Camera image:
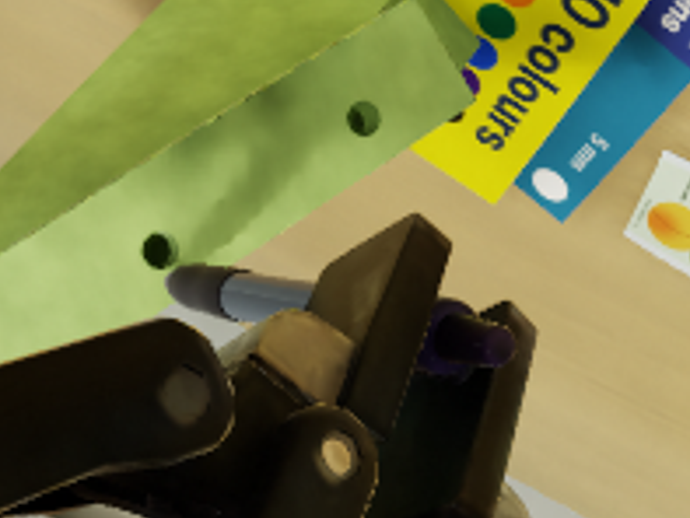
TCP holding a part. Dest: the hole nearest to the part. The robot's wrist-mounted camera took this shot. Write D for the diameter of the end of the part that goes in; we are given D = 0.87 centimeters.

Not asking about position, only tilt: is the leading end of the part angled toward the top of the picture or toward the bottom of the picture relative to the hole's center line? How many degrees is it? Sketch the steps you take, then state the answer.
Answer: Leading end at [170, 281]
50 mm back along its center line: [239, 296]
If it were straight, that would be at [213, 292]
The difference has a component of 4.2 px toward the bottom of the picture
At about 4.92 px/mm, that's 4.2 / 4.92 = 0.9 mm
Its back end leans asin(0.9 / 50) = 1° that way, so its leading end points toward the top of the picture
Answer: 1 deg up
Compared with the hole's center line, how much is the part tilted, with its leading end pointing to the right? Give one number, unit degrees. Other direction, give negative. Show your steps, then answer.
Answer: Leading end at [170, 281]
50 mm back along its center line: [239, 296]
If it were straight, that would be at [213, 292]
The difference has a component of 26.0 px to the right
At about 4.81 px/mm, that's 26.0 / 4.81 = 5.4 mm
Its back end leans asin(5.4 / 50) = 6° that way, so its leading end points to the left
Answer: -6
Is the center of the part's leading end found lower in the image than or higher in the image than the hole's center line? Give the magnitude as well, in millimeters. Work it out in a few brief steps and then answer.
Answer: Leading end at [170, 281], hole at [160, 250]
Gap along the axis ≈ 2.4 mm
Pushed straight in, it lands at [169, 281]
Its miss has a component of 30.7 px toward the bottom of the picture
Scale that way ≈ 3.95 px/mm
Offset = 30.7 / 3.95 = 7.8 mm
Answer: 7.8 mm lower
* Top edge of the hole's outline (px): [160, 231]
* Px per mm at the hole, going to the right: 3.9
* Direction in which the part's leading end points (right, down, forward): [-0.31, -0.02, 0.95]
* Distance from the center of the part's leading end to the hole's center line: 8.1 mm
